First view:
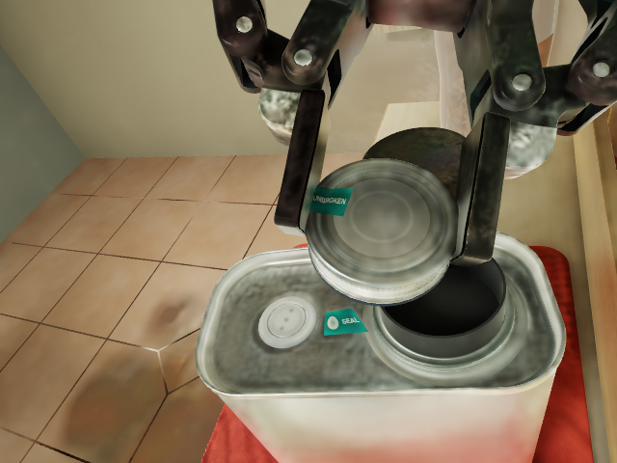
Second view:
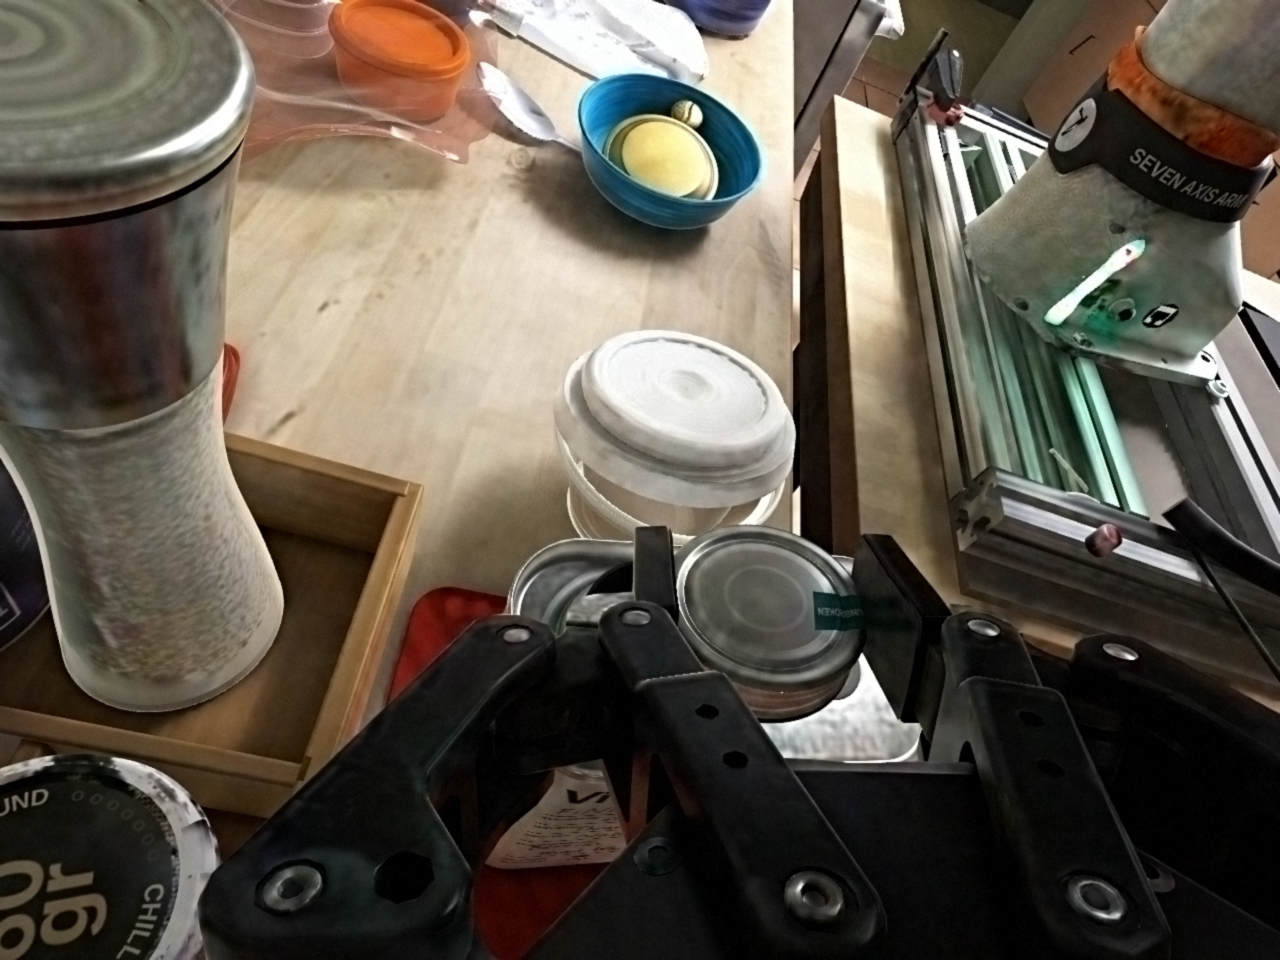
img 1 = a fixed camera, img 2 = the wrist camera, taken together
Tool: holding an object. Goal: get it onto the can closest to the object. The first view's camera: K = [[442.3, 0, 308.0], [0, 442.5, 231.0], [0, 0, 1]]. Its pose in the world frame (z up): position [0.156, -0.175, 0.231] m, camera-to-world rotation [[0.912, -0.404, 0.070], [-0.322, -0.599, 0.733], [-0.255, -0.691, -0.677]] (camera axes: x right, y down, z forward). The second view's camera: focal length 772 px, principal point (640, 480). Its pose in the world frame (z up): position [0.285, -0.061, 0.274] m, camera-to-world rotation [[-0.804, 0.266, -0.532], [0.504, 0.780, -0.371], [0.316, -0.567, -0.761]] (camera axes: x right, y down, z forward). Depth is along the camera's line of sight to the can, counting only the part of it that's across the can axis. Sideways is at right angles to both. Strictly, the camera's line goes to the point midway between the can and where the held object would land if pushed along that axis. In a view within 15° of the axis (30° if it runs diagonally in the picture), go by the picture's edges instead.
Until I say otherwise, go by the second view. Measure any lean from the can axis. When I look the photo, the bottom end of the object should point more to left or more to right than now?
left
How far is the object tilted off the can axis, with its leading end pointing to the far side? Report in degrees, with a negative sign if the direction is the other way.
0
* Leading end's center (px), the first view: (378, 239)
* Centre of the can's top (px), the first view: (437, 283)
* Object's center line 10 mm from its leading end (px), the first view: (380, 221)
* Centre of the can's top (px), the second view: (659, 632)
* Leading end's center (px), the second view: (753, 634)
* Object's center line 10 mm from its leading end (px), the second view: (762, 605)
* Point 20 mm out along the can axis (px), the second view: (691, 593)
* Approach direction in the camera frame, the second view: [-0.32, 0.57, 0.76]
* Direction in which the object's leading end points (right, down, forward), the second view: [-0.10, 0.73, 0.67]
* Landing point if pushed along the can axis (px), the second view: (726, 660)
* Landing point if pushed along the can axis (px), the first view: (385, 270)
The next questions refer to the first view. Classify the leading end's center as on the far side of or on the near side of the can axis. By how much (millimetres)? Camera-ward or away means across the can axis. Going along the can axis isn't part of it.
Far side, 7.6 mm
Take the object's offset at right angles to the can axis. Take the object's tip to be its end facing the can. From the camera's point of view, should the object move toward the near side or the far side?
Toward the near side.
